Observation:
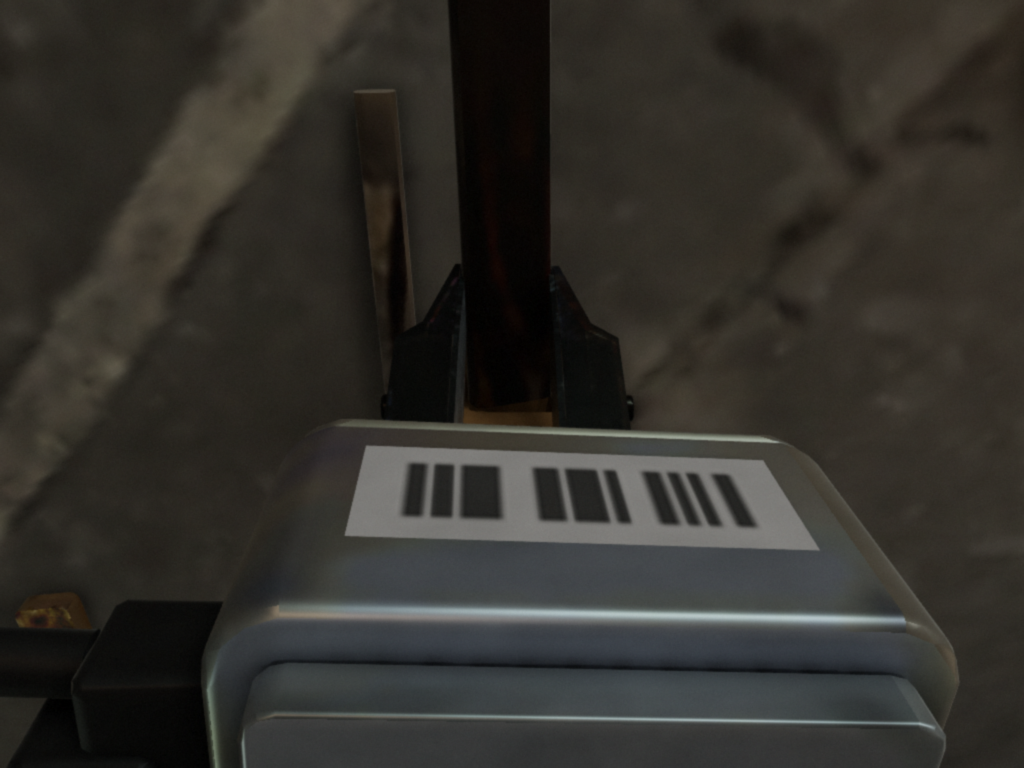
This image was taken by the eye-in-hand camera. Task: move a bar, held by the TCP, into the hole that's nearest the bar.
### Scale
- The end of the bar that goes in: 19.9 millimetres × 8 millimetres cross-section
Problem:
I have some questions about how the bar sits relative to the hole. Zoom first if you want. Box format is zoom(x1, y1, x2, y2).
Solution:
zoom(360, 90, 740, 470)
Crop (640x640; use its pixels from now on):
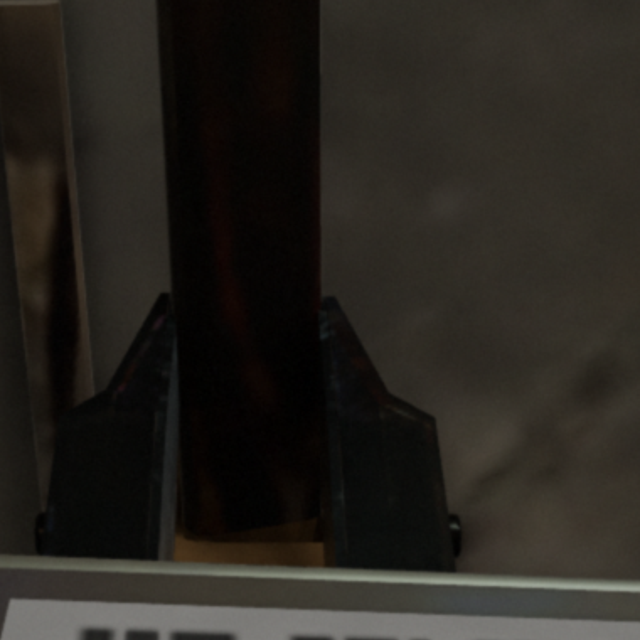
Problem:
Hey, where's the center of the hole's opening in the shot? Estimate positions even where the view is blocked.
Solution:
(261, 526)
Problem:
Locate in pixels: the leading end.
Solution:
(253, 515)
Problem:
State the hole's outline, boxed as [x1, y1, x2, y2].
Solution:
[185, 509, 335, 543]
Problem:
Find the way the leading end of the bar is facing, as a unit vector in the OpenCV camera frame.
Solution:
[0.02, 0.88, 0.47]
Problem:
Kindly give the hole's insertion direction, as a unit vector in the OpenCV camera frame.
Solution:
[-0.15, 0.89, 0.43]
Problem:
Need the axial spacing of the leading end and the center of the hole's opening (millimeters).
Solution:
2.7 mm
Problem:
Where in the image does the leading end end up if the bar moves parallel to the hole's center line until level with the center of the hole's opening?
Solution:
(250, 532)
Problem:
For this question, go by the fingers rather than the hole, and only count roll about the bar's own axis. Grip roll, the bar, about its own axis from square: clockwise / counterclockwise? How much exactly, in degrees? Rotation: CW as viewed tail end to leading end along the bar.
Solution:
counterclockwise, 17 degrees
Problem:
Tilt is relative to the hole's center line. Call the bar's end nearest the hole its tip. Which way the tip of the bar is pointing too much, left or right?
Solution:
It points too much to the right.
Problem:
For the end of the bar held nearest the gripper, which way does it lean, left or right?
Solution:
left
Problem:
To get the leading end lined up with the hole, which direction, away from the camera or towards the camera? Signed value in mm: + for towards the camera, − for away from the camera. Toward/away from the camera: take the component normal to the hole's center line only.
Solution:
-2.5
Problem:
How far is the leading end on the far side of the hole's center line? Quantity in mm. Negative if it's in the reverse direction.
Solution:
-2.5
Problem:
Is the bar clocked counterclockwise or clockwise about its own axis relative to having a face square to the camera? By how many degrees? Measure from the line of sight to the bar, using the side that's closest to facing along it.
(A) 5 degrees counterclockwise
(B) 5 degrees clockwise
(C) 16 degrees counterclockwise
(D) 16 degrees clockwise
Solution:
C
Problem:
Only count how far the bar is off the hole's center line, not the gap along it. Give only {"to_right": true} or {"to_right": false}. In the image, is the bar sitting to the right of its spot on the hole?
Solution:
{"to_right": false}
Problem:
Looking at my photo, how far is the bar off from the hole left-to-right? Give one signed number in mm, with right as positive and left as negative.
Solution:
-1.4 mm
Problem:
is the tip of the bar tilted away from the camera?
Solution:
yes
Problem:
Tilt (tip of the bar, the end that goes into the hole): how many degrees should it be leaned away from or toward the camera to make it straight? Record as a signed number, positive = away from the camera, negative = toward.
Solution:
-3°
